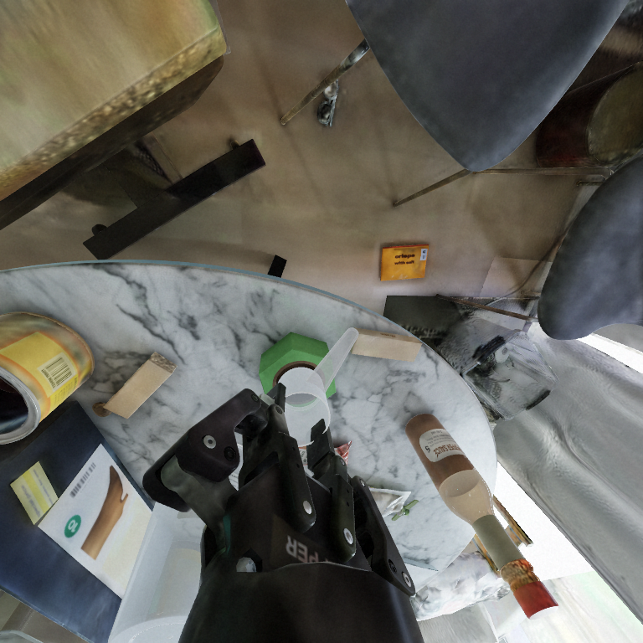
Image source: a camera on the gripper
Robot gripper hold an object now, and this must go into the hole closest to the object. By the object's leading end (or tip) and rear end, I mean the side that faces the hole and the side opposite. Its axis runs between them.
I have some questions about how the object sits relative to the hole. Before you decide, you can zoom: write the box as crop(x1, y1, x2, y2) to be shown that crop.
crop(250, 320, 380, 450)
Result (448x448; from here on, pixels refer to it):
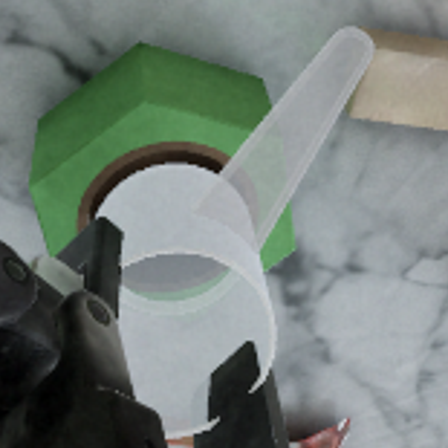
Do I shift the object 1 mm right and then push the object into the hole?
No. That move goes the wrong way. Swing the object's rear end 2 degrees right and 11 degrees away from the camera, pivoting on its leading end. Shift the object 1 mm left. Then push it straight in.
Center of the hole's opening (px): [169, 220]
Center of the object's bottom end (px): [172, 236]
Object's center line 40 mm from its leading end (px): [173, 323]
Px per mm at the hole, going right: 3.5
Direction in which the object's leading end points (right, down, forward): [-0.09, -0.23, 0.97]
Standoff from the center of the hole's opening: 8 mm
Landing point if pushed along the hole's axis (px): [170, 219]
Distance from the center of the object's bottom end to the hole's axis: 1 mm
